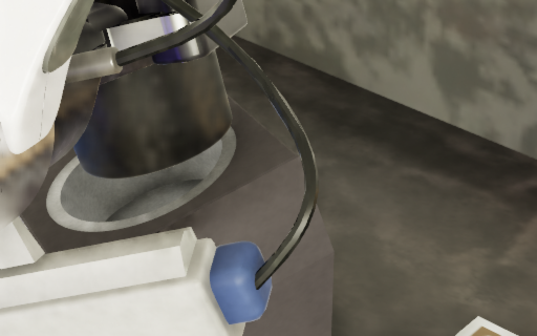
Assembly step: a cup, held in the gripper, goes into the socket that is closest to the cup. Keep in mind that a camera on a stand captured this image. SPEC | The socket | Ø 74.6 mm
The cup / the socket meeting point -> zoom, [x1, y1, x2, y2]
[0, 0, 330, 330]
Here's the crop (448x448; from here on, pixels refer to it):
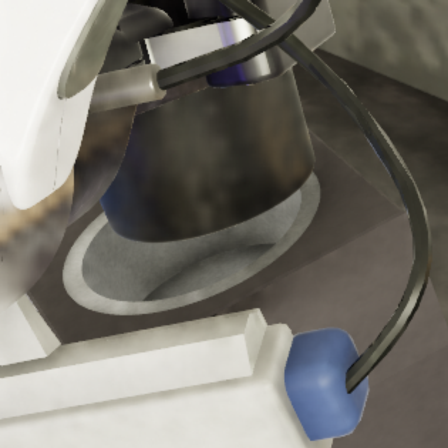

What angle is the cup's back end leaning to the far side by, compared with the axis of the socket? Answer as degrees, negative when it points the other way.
+8

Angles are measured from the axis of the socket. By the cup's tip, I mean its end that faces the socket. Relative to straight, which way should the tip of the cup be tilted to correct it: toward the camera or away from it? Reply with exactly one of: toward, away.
away

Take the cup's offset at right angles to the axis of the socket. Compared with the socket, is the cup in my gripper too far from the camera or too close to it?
It's too far from the camera.

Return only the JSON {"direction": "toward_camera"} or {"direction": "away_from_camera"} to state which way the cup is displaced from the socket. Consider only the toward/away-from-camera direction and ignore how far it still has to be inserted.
{"direction": "away_from_camera"}

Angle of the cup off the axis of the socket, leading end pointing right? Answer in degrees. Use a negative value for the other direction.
-4
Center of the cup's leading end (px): [214, 196]
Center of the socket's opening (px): [190, 230]
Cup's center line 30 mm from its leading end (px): [185, 111]
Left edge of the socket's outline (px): [82, 276]
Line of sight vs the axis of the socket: 62 degrees
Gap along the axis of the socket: 0.0052 m
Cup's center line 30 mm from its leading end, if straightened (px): [181, 118]
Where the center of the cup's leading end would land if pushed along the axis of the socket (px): [220, 209]
